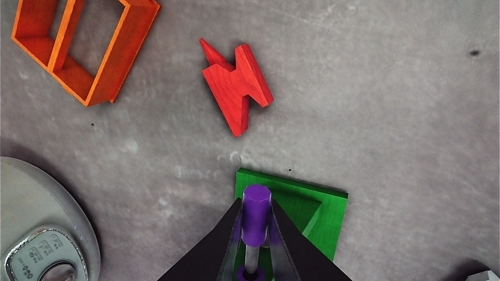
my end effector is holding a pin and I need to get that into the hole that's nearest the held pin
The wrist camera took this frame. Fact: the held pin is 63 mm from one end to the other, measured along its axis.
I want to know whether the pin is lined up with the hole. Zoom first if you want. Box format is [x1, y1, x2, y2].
[200, 181, 300, 281]
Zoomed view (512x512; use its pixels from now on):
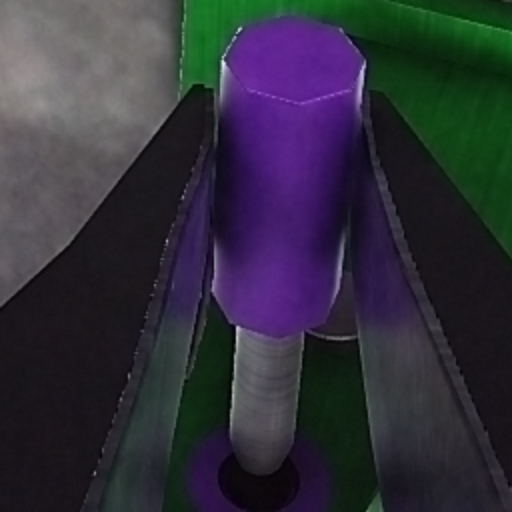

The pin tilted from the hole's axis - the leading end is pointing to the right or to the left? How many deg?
0 degrees
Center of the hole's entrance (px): [258, 479]
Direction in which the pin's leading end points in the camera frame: [-0.06, 0.87, 0.48]
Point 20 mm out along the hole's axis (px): [268, 353]
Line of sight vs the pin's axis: 38 degrees
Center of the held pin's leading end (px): [259, 456]

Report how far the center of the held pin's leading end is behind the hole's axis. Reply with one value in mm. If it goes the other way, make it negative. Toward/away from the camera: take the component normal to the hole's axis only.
2.8
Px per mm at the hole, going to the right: 8.1

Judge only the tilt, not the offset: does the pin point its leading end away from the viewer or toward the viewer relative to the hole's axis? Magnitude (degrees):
6 degrees away

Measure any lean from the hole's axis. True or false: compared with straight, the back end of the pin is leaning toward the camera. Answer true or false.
true
